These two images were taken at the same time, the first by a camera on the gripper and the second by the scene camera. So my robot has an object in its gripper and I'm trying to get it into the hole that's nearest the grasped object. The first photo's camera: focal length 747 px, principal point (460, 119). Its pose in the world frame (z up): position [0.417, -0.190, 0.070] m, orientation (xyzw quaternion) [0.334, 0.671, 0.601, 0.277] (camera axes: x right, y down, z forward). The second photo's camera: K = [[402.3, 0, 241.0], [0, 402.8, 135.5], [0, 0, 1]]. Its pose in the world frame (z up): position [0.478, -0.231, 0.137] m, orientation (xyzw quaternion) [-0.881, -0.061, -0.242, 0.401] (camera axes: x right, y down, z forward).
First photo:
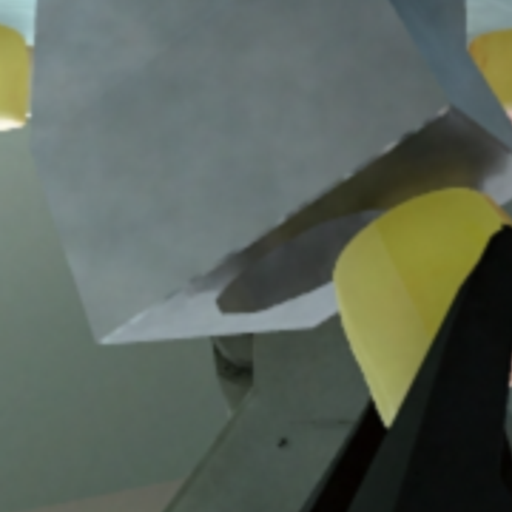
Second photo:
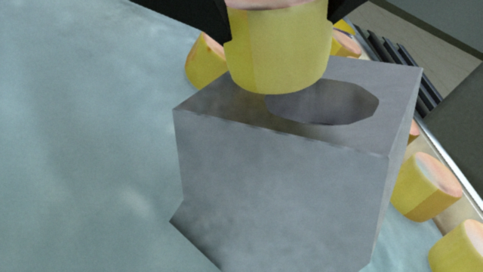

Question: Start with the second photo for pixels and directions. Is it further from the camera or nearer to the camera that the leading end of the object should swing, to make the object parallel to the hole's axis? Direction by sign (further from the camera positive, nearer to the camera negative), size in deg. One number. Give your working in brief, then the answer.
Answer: Leading end at (278, 74)
20 mm back along its center line: (275, 23)
If it were straight, that would be at (279, 21)
The difference has a component of 1.9 px nearer to the camera
At about 0.78 px/mm, that's 1.9 / 0.78 = 2.4 mm
Its tail end leans asin(2.4 / 20) = 7° that way, so its leading end points further from the camera
Answer: -7

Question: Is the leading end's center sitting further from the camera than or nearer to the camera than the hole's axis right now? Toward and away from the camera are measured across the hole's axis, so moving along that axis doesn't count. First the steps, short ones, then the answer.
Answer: The second photo: leading end at (278, 74), hole at (320, 99)
The first photo: leading end at (410, 233), hole at (311, 263)
Let g be the gap along the axis, d the offset away from the second photo's camera, and s the offset to the right in the second photo
s ≈ -15.7 mm
In the second photo it looks 8.7 mm out along the axis: 0.9 g + 0.43 d + 0.03 s = 8.7
In the first photo it looks 19.9 mm across the axis (right is positive): 0.69 d - 0.72 s = 19.9
Solving: g = 4.2 mm, d = 12.5 mm
Answer: further

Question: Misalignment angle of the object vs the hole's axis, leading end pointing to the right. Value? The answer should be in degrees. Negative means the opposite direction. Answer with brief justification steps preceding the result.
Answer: Leading end at (278, 74)
20 mm back along its center line: (275, 23)
If it were straight, that would be at (279, 21)
The difference has a component of 3.6 px to the left
At about 2.84 px/mm, that's 3.6 / 2.84 = 1.3 mm
Its tail end leans asin(1.3 / 20) = 4° that way, so its leading end points to the right
Answer: +4

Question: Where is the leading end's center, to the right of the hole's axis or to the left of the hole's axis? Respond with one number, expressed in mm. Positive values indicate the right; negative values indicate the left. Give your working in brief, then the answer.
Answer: Leading end at (278, 74), hole at (320, 99)
Gap along the axis ≈ 4.2 mm
Pushed straight in, it lands at (278, 84)
Its miss has a component of 42.8 px to the left
Scale that way ≈ 2.72 px/mm
Offset = 42.8 / 2.72 = 15.7 mm
Answer: -15.7
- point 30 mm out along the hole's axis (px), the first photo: (378, 405)
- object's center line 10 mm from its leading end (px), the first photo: (431, 276)
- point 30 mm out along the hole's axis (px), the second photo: (326, 13)
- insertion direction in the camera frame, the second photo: [0.03, 0.86, 0.51]
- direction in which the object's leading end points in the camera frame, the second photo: [0.11, 0.79, 0.60]
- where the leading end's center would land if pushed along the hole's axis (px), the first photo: (400, 215)

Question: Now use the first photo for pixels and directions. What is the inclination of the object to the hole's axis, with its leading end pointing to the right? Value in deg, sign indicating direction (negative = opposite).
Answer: +2

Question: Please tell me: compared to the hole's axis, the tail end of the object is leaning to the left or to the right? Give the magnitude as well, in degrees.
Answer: 2 degrees left
